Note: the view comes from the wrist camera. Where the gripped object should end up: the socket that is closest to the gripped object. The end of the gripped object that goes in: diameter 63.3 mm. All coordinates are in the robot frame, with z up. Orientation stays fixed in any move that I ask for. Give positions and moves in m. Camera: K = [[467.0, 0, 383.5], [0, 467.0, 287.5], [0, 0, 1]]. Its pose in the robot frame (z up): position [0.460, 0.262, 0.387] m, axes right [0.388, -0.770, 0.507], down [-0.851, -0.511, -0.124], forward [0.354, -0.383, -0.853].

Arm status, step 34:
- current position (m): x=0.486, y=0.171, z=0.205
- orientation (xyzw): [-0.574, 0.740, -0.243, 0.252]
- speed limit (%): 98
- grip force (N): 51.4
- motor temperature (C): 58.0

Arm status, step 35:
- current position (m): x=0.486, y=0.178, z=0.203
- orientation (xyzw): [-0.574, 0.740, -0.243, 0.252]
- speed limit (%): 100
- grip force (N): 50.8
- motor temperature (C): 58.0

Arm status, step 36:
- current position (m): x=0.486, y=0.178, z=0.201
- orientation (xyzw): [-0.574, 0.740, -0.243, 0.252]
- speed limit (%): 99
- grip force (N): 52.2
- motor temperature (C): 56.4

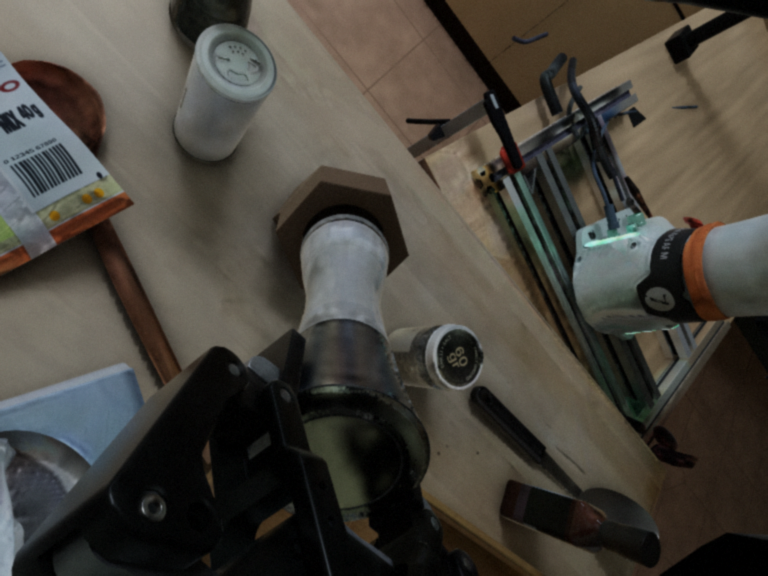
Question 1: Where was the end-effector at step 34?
x=0.486, y=0.171, z=0.205
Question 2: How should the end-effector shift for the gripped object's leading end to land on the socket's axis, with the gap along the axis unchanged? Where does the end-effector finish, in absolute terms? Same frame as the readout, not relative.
x=0.485, y=0.176, z=0.200
